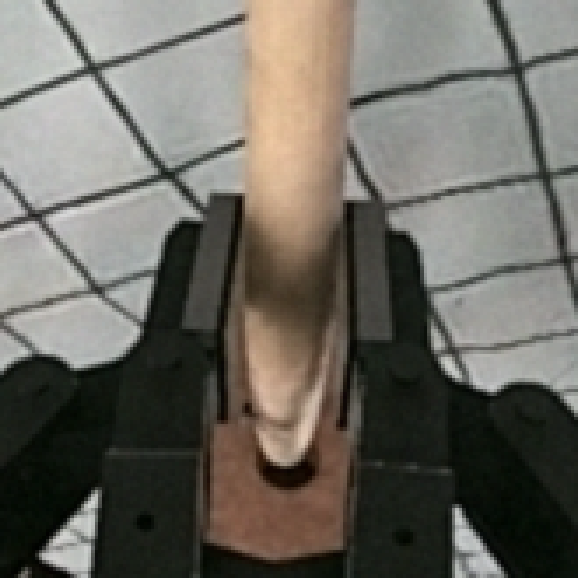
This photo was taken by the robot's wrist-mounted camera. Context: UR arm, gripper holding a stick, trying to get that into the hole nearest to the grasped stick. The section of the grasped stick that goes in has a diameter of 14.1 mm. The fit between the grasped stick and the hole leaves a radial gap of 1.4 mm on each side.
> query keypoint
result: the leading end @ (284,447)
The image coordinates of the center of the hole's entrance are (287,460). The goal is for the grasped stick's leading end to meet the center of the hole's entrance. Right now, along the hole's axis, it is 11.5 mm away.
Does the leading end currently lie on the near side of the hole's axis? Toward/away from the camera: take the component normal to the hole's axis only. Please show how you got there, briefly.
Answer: Leading end at (284,447), hole at (287,460)
Gap along the axis ≈ 11.5 mm
Pushed straight in, it lands at (285,468)
Its miss has a component of 7.8 px to the near side
Scale that way ≈ 3.48 px/mm
Offset = 7.8 / 3.48 = 2.2 mm
=> Yes
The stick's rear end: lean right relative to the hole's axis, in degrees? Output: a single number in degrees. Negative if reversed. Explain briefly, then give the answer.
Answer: Leading end at (284,447)
50 mm back along its center line: (290,314)
If it were straight, that would be at (282,329)
The difference has a component of 7.7 px right
At about 5.07 px/mm, that's 7.7 / 5.07 = 1.5 mm
Its rear end leans asin(1.5 / 50) = 2° that way, so its leading end points left
=> 2
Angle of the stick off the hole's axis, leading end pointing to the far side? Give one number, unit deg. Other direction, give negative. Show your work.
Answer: Leading end at (284,447)
50 mm back along its center line: (290,314)
If it were straight, that would be at (282,329)
The difference has a component of 14.6 px to the far side
At about 4.11 px/mm, that's 14.6 / 4.11 = 3.6 mm
Its rear end leans asin(3.6 / 50) = 4° that way, so its leading end points to the near side
=> -4
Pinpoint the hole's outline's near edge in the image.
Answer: (288,490)
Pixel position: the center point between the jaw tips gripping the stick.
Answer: (292,258)
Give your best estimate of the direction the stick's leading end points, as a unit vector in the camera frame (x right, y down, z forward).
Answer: [-0.02, 0.59, 0.80]
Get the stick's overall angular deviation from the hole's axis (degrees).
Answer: 4
